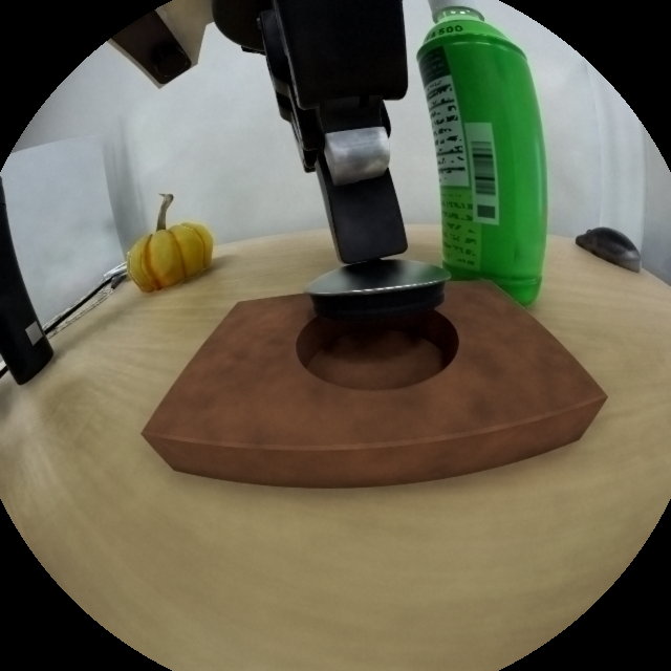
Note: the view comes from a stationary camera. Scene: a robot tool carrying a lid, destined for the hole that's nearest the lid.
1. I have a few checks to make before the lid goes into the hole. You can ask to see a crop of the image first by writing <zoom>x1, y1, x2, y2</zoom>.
<zoom>190, 150, 540, 500</zoom>
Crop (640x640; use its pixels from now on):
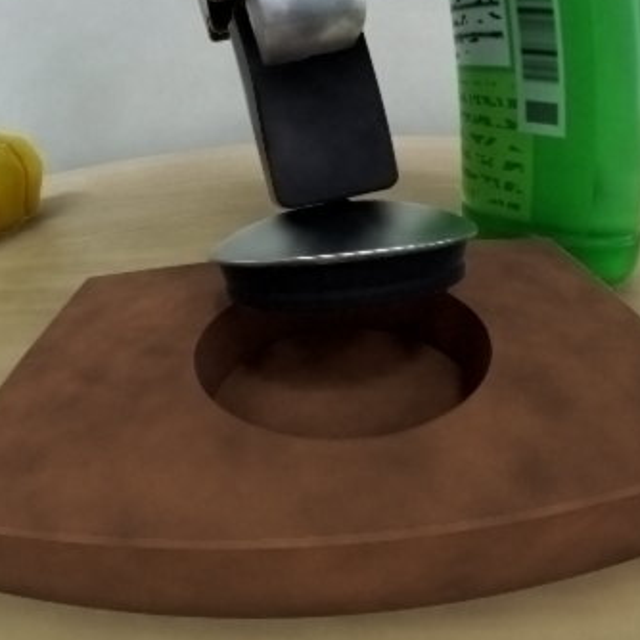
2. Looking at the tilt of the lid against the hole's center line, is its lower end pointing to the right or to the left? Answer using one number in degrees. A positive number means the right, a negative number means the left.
+3.0
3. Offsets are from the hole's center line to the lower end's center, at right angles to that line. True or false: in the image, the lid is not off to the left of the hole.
True
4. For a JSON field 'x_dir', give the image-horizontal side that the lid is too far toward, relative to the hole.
right
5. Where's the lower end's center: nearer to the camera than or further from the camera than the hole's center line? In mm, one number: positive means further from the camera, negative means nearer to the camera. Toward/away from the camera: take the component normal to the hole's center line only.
+11.8
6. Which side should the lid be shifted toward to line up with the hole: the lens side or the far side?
the lens side
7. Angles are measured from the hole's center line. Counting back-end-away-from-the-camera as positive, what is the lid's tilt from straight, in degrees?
13.0 degrees
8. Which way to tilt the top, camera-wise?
Toward the camera.
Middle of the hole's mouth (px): (341, 334)
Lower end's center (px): (346, 277)
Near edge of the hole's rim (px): (343, 439)
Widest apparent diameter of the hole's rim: 298 px
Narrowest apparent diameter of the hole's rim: 166 px
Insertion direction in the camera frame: [0.12, 0.85, 0.52]
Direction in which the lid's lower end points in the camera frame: [0.14, 0.94, 0.31]
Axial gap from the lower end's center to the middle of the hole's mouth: 5.4 mm
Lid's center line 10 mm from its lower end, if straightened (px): (343, 228)
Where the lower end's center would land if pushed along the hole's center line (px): (347, 302)
